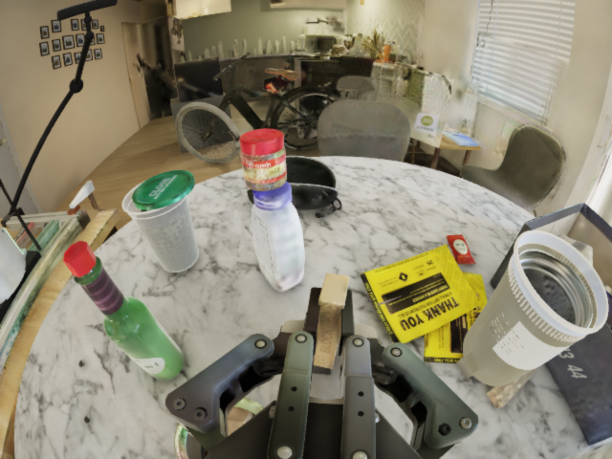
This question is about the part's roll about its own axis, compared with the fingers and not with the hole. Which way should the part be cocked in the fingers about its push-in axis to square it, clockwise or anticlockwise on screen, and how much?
anticlockwise, 8°
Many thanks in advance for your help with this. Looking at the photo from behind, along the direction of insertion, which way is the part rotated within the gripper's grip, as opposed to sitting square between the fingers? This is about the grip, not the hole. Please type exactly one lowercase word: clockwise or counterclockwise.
clockwise
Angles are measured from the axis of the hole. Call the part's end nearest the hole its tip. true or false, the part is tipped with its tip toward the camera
true
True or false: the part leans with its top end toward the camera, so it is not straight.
False
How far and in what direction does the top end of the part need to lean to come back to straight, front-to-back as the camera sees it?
7° toward the camera
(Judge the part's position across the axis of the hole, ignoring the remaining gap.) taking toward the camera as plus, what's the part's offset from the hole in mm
+4 mm
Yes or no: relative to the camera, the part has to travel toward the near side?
No
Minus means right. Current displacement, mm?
-3 mm
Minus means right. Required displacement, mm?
3 mm
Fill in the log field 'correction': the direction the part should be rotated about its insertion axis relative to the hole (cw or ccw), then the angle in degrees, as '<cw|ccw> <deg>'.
ccw 7
